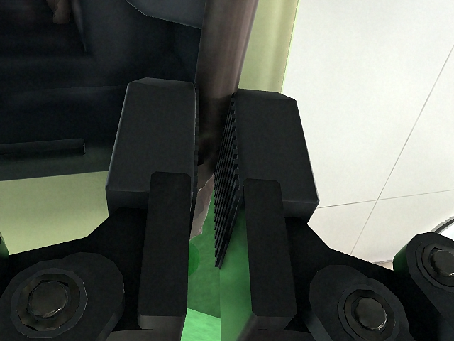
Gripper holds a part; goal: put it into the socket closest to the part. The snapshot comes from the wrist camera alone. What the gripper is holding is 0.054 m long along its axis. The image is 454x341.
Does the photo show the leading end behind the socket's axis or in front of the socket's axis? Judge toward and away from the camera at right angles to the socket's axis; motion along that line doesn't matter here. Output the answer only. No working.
In front
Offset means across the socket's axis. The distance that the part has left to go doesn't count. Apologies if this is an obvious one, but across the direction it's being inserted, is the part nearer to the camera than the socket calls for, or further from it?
nearer
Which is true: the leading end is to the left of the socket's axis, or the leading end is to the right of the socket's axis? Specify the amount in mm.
Right, 2 mm
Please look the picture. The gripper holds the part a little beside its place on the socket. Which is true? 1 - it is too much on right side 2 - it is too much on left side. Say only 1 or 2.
1
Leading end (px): (187, 236)
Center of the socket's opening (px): (176, 258)
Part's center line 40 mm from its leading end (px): (218, 72)
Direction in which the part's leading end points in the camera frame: [-0.17, 0.63, 0.76]
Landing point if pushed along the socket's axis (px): (185, 267)
